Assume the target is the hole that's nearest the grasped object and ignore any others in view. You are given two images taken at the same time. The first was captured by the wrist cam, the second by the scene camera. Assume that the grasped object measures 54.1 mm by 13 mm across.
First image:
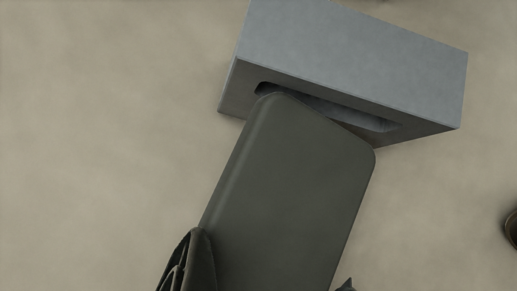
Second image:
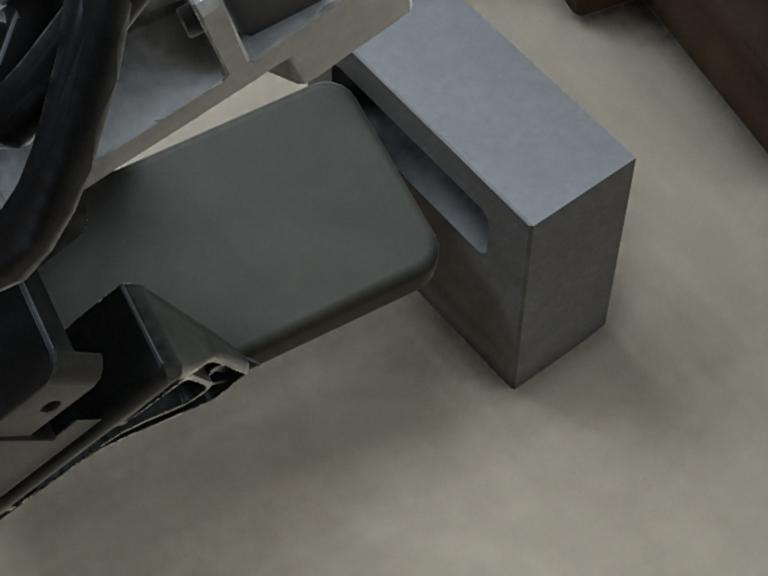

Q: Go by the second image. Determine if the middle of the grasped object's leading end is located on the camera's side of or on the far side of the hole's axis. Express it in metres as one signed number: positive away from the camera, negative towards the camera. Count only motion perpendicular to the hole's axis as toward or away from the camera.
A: 0.0021
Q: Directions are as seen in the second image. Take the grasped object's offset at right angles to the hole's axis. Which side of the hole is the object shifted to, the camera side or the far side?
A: The far side, 2.1 mm.
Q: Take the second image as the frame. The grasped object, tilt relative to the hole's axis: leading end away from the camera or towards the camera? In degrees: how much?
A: 7.5° towards
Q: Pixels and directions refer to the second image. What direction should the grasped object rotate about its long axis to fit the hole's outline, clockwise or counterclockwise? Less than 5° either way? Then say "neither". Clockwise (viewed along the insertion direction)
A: counterclockwise
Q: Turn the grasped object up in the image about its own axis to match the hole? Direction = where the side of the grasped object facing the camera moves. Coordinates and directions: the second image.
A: yes
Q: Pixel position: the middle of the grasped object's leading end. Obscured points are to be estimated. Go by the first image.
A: x=323, y=120
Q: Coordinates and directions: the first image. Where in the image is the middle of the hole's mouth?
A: x=327, y=109
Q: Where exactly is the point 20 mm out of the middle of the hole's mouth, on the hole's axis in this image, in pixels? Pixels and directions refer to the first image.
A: x=317, y=159
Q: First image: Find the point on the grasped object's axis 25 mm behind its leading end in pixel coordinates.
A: x=298, y=178
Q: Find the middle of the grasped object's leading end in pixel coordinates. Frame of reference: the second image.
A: x=394, y=172
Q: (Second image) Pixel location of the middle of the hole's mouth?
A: x=407, y=157
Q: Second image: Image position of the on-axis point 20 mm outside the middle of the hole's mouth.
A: x=338, y=201
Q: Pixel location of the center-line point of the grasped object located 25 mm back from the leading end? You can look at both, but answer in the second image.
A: x=298, y=216
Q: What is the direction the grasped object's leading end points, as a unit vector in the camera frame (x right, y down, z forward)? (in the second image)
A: [0.88, -0.41, 0.22]
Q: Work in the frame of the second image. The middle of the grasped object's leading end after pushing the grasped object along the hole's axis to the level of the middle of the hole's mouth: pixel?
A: x=407, y=164
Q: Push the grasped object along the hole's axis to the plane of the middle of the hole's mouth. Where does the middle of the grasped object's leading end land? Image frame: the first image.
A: x=325, y=110
